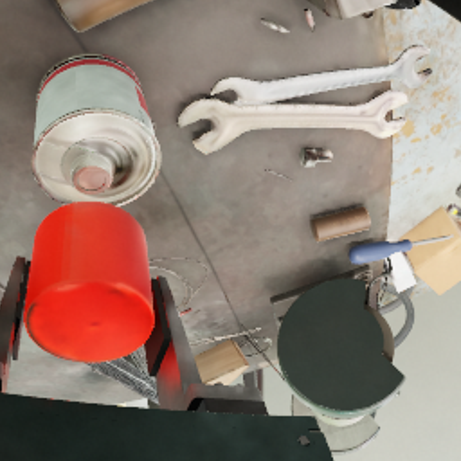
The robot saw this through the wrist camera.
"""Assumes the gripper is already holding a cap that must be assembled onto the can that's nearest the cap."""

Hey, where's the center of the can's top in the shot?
[91, 180]
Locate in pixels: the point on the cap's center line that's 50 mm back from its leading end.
[88, 324]
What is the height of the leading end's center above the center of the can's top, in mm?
34.2 mm
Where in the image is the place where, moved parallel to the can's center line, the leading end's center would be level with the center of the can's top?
[87, 201]
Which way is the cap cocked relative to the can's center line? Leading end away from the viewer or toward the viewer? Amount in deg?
away, 9°
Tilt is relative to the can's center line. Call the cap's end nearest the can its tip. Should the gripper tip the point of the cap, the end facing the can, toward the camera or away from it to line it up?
Toward the camera
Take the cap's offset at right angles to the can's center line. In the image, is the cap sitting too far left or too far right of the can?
Left
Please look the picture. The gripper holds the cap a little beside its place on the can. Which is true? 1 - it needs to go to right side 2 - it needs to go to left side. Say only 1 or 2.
1
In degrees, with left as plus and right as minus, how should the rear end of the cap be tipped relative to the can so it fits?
-3°
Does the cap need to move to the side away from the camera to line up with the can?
No
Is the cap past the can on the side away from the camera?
Yes
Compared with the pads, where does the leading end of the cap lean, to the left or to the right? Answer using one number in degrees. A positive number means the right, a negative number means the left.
0
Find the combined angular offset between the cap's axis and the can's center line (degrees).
9°
